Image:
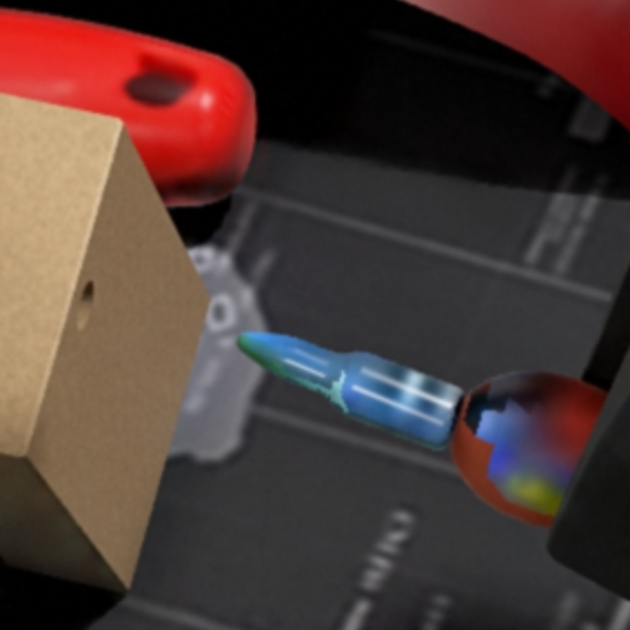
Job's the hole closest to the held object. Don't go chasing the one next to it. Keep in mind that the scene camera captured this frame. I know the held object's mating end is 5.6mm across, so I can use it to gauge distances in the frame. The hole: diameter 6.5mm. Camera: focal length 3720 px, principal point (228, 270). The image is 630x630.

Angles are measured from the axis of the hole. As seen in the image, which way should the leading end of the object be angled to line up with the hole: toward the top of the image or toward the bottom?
bottom
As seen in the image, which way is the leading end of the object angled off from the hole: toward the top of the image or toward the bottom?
top
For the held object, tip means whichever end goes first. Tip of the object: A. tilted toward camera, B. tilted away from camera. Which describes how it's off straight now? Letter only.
A
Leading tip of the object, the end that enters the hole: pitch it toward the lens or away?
Away
